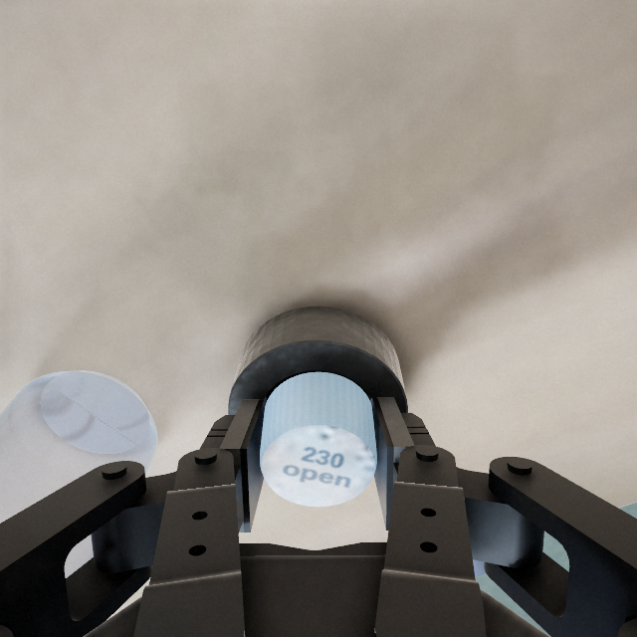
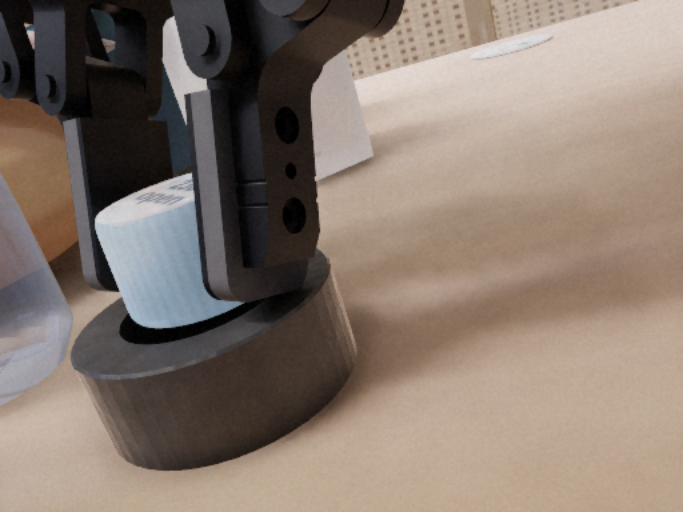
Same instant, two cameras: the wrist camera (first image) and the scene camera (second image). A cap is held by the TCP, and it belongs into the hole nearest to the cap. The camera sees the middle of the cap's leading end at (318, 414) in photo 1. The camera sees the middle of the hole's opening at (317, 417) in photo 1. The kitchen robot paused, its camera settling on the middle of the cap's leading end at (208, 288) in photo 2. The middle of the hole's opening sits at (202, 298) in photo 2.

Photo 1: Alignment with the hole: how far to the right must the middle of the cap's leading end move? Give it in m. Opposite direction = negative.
-0.0002
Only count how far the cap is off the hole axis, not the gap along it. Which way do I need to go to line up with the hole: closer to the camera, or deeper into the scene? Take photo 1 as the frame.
Deeper into the scene.
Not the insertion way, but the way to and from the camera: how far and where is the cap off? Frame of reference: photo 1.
2.2 mm too close to the camera
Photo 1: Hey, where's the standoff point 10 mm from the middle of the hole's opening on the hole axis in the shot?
(317, 439)
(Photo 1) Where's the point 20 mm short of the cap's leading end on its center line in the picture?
(318, 462)
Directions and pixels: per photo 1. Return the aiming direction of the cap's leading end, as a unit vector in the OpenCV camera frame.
[0.00, -0.50, 0.87]
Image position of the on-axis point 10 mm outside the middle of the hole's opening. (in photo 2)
(185, 256)
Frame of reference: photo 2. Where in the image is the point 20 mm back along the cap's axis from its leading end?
(175, 202)
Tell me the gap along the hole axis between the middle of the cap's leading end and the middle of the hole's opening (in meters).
0.0013 m
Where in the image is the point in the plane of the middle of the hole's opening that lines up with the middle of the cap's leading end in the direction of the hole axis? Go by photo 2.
(210, 293)
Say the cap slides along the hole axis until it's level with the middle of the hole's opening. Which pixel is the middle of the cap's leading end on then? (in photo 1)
(318, 411)
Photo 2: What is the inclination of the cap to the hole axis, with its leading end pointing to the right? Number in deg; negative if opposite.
0
